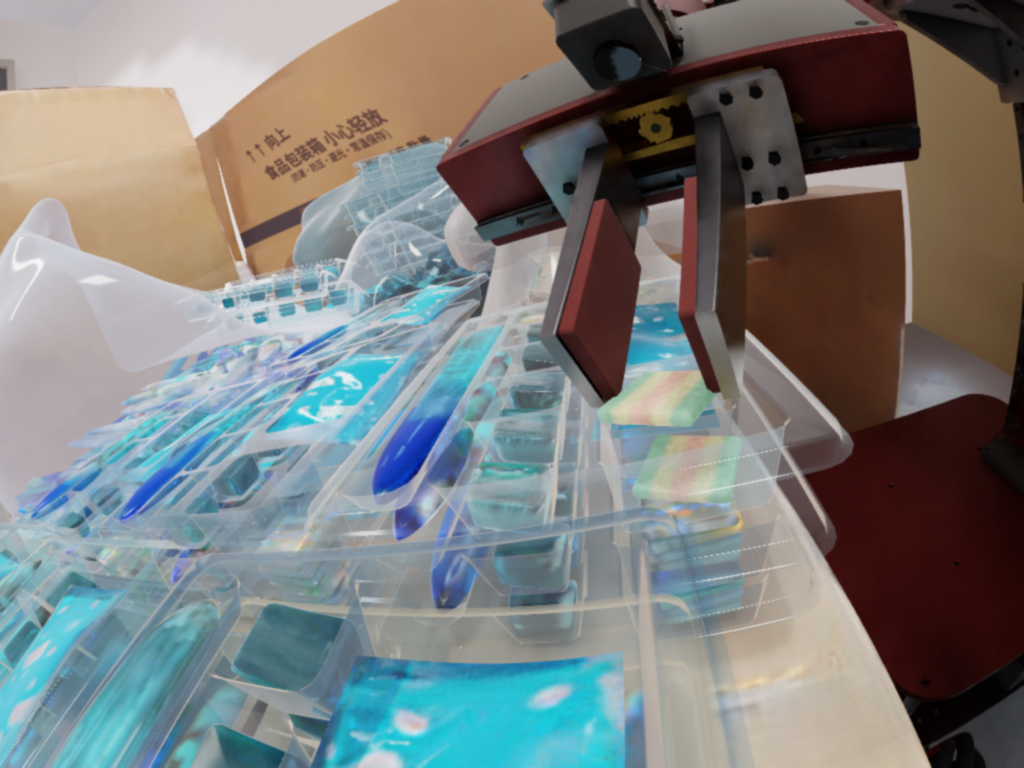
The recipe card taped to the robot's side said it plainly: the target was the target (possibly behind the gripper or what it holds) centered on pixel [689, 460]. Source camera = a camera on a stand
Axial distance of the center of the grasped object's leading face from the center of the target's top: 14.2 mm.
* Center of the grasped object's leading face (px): [666, 402]
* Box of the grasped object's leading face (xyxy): [597, 381, 729, 428]
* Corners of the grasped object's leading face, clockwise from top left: [597, 424], [645, 382], [729, 381], [692, 428]
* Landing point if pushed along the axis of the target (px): [672, 459]
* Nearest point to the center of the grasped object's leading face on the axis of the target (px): [684, 402]
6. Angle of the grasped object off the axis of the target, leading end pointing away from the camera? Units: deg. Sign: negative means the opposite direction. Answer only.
-5
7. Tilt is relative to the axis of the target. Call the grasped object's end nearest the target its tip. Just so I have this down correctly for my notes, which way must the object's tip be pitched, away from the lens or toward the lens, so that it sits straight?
Away
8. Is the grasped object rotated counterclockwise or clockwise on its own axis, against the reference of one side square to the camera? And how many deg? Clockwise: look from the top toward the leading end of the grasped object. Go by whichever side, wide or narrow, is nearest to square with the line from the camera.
29 degrees clockwise
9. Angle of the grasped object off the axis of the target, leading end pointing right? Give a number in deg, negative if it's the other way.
+3
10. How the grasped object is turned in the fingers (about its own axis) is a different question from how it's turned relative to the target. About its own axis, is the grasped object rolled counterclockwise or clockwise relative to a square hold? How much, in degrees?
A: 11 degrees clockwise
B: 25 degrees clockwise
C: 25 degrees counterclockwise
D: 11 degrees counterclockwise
A
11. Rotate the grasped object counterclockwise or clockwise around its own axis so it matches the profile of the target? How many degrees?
12 degrees counterclockwise
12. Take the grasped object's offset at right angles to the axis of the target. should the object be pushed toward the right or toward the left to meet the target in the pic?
toward the right
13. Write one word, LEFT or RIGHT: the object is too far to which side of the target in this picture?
LEFT
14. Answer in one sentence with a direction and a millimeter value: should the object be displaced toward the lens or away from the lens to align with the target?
It should be displaced 1 mm toward the lens.
